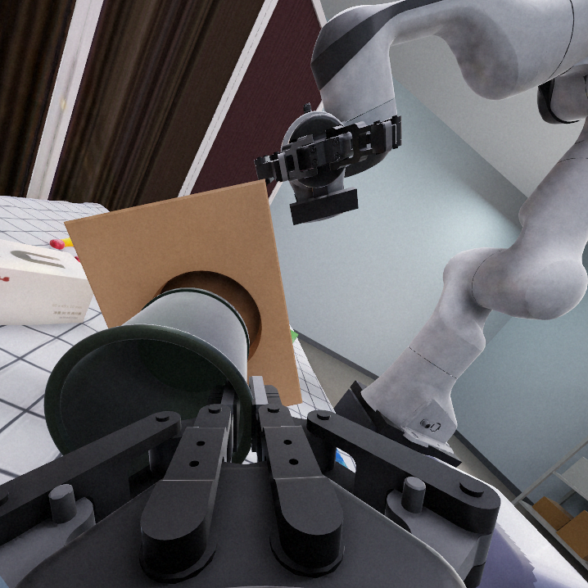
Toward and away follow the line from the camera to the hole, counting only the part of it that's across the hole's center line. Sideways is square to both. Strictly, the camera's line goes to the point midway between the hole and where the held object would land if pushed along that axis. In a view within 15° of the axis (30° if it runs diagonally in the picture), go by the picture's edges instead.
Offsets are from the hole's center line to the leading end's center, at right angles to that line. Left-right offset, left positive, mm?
4.6 mm
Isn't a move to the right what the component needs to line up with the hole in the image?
Yes
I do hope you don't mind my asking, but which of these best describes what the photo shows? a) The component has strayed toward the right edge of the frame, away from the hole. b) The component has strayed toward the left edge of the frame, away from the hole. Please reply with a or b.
b
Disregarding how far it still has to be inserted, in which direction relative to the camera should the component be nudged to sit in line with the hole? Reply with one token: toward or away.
toward
